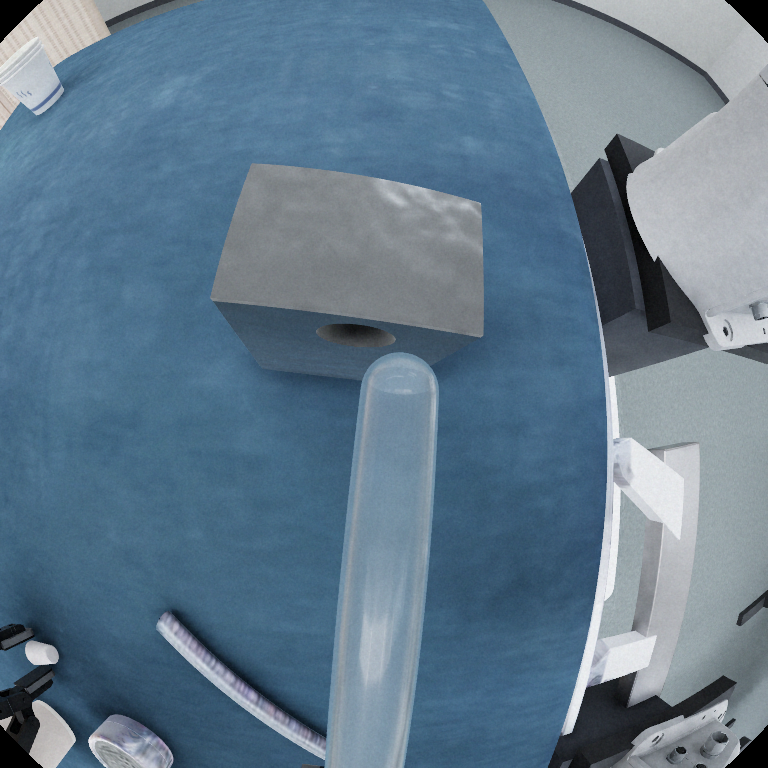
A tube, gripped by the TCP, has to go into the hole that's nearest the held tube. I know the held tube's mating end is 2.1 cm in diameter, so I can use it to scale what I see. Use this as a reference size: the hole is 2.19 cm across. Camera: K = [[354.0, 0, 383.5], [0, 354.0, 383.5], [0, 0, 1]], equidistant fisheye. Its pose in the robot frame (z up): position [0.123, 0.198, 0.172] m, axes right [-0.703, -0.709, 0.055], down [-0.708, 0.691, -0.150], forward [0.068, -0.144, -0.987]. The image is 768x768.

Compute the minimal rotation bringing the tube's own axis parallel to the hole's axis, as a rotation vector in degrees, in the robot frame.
[-10, -9, 1]
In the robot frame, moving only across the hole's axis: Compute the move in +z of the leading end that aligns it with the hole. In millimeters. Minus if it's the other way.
2.6
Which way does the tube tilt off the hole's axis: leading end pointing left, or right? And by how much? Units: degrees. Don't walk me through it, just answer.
right, 1°
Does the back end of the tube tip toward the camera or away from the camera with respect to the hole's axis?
toward
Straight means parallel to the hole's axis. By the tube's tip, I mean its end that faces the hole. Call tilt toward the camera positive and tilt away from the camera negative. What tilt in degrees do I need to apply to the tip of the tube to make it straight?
+13°
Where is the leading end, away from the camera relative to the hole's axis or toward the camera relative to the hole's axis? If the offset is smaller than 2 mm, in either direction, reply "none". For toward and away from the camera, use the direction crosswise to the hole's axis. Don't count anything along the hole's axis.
away
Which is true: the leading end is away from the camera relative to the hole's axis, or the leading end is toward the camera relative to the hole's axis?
away
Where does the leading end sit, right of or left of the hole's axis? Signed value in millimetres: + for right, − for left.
13.4
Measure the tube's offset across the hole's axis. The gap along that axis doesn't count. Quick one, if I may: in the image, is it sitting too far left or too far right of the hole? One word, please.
right
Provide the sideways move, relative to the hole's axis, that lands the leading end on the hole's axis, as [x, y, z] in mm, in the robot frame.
[10.3, 8.7, 2.6]
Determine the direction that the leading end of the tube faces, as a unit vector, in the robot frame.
[0.62, -0.75, -0.23]
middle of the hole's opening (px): [355, 336]
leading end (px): [402, 356]
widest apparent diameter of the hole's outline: 79 px
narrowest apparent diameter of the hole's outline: 22 px
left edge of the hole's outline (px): [316, 333]
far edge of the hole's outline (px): [357, 346]
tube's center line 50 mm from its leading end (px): [387, 542]
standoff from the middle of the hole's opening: 3.7 mm
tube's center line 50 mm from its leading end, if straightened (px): [386, 535]
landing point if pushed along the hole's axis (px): [403, 343]
